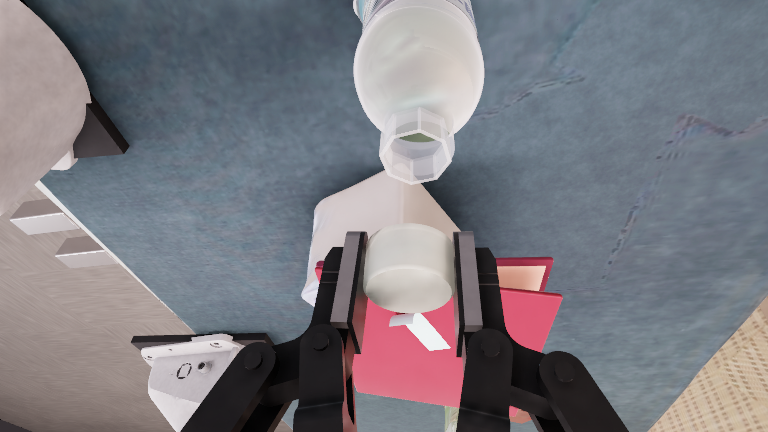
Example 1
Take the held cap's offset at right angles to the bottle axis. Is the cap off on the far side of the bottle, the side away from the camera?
Yes
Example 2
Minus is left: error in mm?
-1.8 mm
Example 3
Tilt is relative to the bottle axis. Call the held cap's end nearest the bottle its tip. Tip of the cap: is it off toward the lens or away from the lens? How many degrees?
Toward the lens, 2°
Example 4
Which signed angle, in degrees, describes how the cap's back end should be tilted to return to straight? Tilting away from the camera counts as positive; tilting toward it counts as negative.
-2°
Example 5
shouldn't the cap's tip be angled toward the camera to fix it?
no
